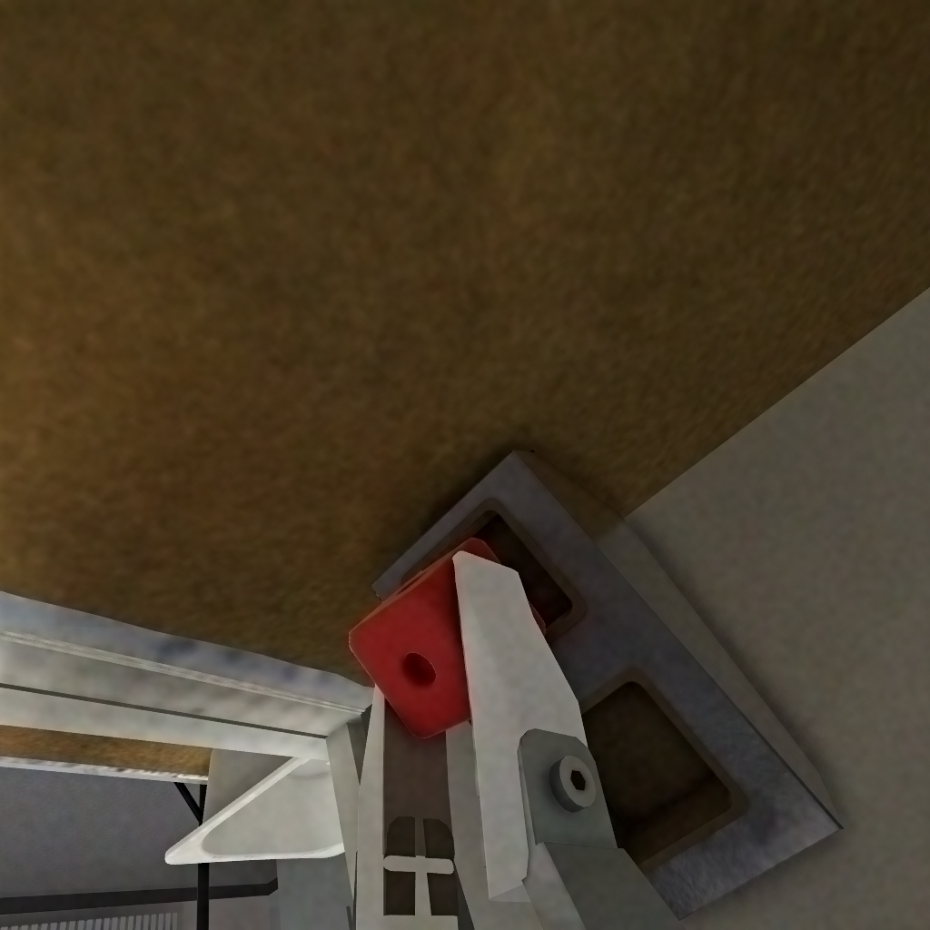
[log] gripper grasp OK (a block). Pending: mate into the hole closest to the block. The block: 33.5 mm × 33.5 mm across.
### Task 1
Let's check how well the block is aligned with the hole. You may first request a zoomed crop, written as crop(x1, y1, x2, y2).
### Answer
crop(380, 460, 670, 750)
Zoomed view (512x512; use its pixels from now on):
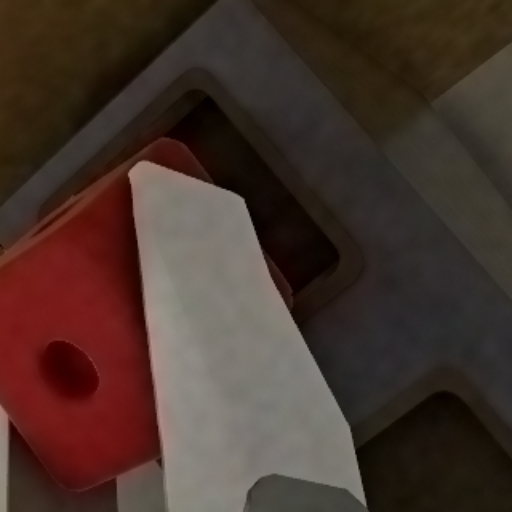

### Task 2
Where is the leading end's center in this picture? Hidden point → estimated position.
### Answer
[169, 252]

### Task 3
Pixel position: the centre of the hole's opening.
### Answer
[189, 238]

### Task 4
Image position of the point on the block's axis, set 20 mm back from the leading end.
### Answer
[113, 318]

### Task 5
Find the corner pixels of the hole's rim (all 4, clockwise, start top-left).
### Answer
[48, 217], [197, 80], [348, 261], [181, 396]

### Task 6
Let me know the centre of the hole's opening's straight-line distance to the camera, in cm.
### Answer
17.3 cm

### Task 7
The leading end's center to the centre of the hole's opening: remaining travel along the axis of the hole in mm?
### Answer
10 mm

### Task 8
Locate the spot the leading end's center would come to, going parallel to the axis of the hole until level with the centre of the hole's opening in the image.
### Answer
[189, 239]

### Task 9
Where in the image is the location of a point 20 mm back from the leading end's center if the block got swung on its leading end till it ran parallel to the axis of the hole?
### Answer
[122, 282]

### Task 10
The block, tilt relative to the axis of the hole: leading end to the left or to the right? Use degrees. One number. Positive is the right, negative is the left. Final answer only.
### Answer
5

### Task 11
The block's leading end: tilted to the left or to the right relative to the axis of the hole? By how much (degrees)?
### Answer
Right, 5°

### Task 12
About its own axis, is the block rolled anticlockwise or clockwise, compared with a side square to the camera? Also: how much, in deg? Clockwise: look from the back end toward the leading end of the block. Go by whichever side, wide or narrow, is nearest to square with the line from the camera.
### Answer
Clockwise, 15°

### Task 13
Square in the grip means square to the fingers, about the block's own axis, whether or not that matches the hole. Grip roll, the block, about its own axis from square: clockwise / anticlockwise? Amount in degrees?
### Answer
Clockwise, 9°

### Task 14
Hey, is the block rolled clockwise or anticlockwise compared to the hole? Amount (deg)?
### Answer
Clockwise, 8°

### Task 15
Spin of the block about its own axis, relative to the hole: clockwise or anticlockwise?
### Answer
Clockwise

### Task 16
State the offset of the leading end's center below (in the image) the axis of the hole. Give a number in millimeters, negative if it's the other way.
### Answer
0

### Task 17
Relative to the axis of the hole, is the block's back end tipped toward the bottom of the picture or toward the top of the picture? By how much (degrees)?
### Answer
Down, 17°
